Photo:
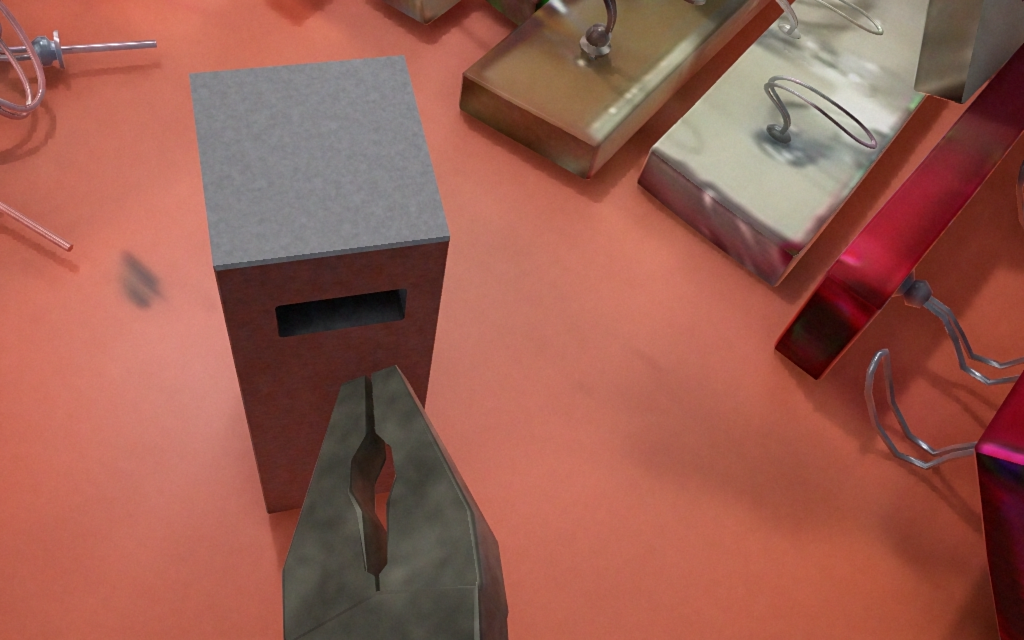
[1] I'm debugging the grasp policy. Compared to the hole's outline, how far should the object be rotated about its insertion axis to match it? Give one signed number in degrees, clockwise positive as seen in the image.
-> 24.5°
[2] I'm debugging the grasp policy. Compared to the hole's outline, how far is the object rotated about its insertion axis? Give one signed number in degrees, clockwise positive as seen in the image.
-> -24.5°
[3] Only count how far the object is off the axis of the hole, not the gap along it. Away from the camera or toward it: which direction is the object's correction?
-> Away from the camera.
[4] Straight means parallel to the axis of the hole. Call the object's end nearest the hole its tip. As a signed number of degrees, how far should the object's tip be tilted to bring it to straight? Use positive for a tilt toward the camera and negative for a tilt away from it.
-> +11.4°
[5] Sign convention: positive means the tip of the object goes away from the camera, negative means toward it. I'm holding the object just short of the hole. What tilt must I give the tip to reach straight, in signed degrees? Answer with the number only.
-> -11.4
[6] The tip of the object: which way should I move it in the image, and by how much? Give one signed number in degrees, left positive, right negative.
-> 5.0°
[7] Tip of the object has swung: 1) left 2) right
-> 2
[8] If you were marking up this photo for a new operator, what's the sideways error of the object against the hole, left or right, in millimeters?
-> Right, 3 mm
